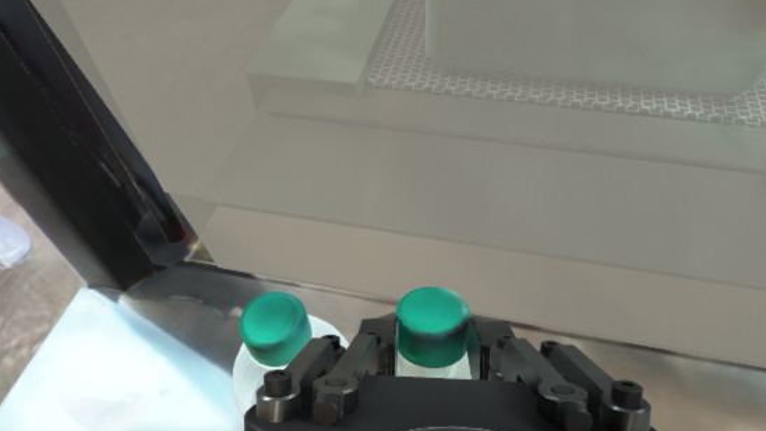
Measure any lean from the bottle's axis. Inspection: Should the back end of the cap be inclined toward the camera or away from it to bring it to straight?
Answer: The back end should be inclined 15.2° toward the camera.
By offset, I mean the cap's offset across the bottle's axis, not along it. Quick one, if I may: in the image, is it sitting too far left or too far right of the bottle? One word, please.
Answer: right
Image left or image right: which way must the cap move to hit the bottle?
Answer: Image left
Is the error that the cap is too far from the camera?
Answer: No
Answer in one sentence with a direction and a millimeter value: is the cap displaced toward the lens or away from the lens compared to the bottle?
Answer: It is displaced 2.4 mm toward the lens.
